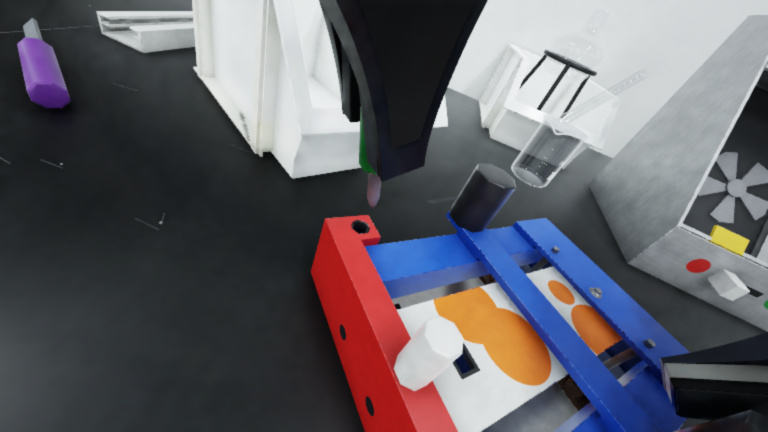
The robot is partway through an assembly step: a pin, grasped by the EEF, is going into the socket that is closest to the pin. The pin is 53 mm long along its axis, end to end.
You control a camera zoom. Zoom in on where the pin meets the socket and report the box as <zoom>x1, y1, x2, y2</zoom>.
<zoom>330, 170, 430, 270</zoom>
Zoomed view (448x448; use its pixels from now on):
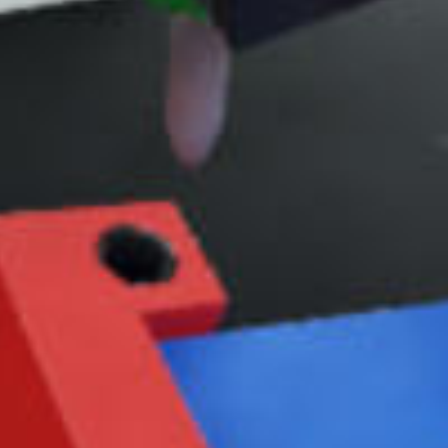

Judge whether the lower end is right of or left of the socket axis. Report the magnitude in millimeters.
right, 1.6 mm

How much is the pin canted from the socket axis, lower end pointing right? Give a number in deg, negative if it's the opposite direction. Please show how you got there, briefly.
Lower end at (190, 157)
10 mm back along its center line: (196, 89)
If it were straight, that would be at (218, 88)
The difference has a component of 19.9 px left
At about 9.39 px/mm, that's 19.9 / 9.39 = 2.1 mm
Its top leans asin(2.1 / 10) = 12° that way, so its lower end points right
Answer: +12

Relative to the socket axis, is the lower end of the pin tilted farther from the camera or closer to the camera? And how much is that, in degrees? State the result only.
farther, 7°

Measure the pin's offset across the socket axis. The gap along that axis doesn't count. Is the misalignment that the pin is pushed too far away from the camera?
Yes
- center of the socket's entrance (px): (137, 254)
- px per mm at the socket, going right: 9.1
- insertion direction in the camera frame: [-0.32, 0.72, 0.62]
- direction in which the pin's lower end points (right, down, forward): [-0.09, 0.70, 0.71]
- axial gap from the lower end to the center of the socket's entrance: 8.4 mm
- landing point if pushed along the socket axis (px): (169, 211)
